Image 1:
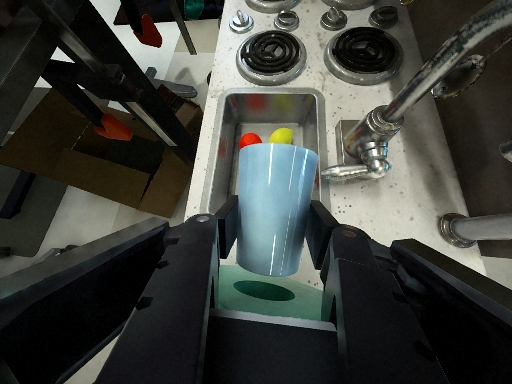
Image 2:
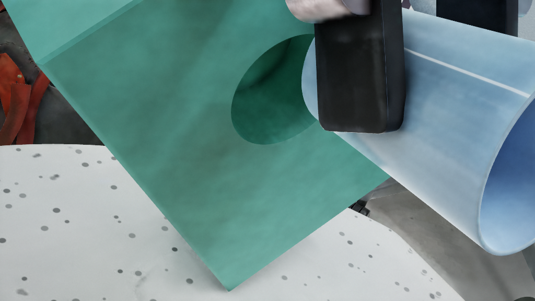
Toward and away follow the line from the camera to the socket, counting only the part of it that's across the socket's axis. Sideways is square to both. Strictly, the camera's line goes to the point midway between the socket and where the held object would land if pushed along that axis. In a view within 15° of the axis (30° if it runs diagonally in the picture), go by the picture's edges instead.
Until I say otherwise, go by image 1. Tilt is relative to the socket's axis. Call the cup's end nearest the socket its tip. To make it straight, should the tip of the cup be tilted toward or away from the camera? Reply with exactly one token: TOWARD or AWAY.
TOWARD
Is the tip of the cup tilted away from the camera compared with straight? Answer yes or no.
yes
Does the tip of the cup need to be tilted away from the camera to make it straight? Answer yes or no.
no
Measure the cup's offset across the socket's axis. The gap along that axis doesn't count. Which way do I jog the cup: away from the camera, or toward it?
away
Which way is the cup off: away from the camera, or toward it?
toward
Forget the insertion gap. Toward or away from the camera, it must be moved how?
Away from the camera
